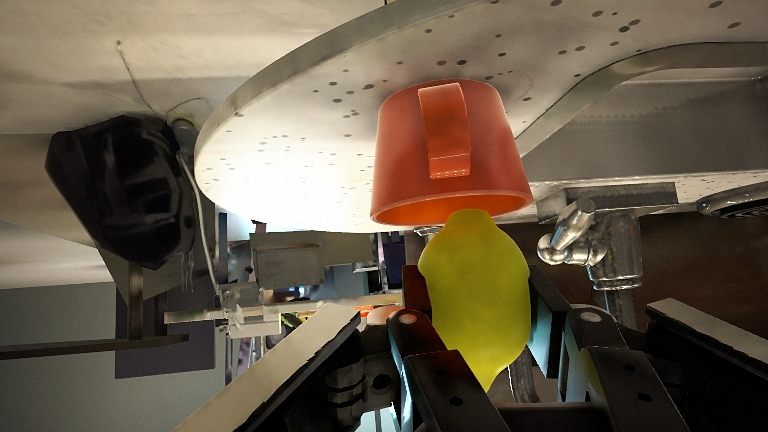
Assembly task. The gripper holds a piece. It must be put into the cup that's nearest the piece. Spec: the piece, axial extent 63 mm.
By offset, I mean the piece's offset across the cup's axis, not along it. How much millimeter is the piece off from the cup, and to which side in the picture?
6.8 mm to the right

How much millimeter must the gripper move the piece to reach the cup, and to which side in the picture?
6.8 mm to the left

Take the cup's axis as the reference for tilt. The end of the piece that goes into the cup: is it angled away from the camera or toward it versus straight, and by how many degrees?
Away from the camera, 5°

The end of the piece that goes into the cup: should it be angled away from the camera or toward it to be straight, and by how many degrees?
Toward the camera, 5°

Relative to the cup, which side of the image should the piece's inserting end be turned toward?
Left

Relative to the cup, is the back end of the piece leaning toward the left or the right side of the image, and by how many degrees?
Toward the left side, 4 degrees
